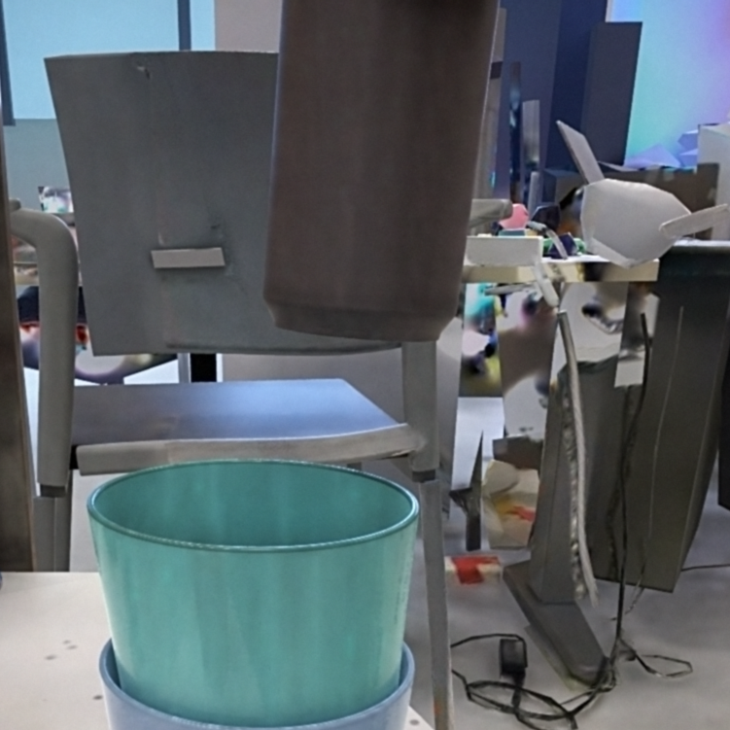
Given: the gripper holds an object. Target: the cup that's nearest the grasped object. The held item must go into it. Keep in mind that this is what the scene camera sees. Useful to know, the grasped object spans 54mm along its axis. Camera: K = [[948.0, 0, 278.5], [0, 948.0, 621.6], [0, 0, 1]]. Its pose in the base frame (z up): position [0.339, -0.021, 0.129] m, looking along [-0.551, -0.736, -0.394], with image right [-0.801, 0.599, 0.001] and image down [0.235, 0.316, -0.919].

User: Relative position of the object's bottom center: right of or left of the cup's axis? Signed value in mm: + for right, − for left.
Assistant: 14.4
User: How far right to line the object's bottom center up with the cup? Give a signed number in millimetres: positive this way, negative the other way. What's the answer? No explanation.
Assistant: -14.4
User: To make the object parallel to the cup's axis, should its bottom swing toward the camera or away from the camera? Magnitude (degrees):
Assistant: away, 2 degrees
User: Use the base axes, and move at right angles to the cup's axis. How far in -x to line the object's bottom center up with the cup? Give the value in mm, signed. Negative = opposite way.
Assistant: -17.5
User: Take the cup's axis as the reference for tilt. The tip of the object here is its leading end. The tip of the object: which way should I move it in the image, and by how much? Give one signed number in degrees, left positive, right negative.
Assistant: -4°
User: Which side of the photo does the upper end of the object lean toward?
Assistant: The right.
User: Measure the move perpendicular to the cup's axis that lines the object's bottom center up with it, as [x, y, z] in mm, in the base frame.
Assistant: [17.5, -1.1, 0.0]
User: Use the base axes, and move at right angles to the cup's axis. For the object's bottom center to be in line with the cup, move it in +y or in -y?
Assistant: -y
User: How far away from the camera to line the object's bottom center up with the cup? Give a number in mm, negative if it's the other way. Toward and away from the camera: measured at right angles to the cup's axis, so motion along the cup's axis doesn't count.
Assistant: -10.0
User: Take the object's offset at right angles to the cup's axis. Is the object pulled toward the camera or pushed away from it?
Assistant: pushed
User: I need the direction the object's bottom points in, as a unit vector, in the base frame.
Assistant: [0.08, -0.02, -1.00]
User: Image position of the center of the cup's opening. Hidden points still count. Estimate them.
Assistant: [254, 499]
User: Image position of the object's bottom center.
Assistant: [356, 332]
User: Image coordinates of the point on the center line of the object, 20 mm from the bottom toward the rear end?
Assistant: [371, 181]
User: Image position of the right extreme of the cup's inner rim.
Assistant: [412, 500]
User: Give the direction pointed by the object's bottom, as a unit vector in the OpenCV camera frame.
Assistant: [-0.08, 0.93, 0.36]
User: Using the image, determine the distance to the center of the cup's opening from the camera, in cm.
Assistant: 13.8 cm
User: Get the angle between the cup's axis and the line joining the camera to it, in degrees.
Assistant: 74 degrees
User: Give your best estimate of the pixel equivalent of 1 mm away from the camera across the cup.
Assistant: 1.9
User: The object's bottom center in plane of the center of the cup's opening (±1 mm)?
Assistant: no
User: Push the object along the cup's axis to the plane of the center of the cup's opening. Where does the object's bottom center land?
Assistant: [351, 482]
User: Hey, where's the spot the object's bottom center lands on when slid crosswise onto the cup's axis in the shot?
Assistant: [253, 340]
